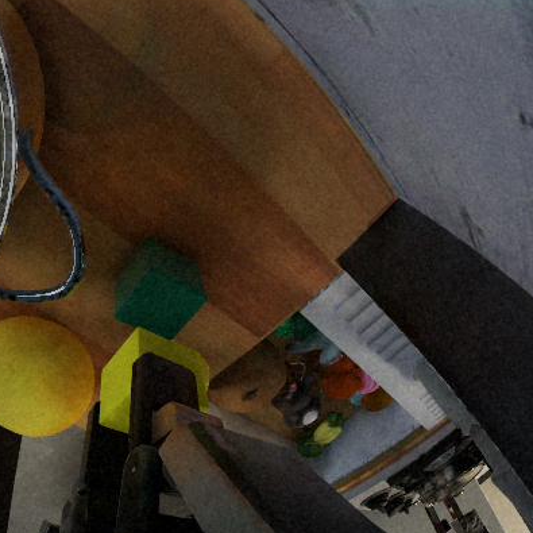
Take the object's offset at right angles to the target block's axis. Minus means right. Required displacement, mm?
-6.6 mm
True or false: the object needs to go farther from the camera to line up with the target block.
False
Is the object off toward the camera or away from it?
away
